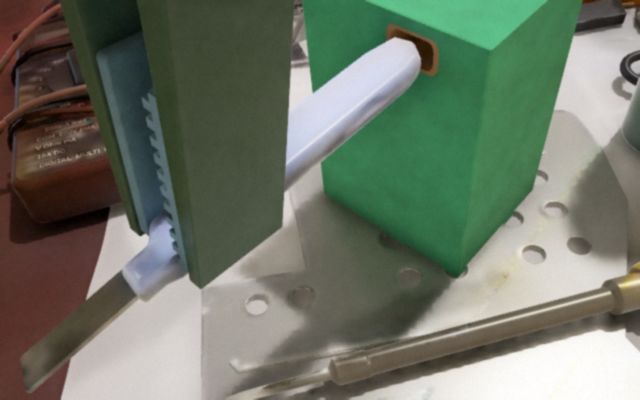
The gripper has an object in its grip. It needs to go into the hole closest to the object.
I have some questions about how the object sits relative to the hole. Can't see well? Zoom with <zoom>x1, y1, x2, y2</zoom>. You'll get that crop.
<zoom>270, 20, 460, 210</zoom>
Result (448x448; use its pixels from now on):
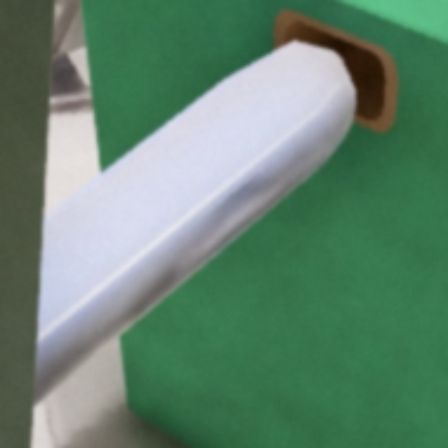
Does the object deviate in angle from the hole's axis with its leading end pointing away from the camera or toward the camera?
Toward
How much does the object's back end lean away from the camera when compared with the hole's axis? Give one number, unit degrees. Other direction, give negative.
1.5
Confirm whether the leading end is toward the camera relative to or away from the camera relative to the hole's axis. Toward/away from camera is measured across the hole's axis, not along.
Toward
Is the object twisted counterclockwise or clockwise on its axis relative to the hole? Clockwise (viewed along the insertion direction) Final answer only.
Clockwise
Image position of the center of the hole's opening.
(333, 71)
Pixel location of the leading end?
(332, 71)
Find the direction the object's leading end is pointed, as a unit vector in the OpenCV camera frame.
[0.68, -0.60, 0.42]
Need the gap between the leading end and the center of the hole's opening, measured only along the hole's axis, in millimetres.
1 mm
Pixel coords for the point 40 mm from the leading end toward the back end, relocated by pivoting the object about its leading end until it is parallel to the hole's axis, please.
(96, 261)
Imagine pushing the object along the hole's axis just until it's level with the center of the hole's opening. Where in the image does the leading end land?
(336, 68)
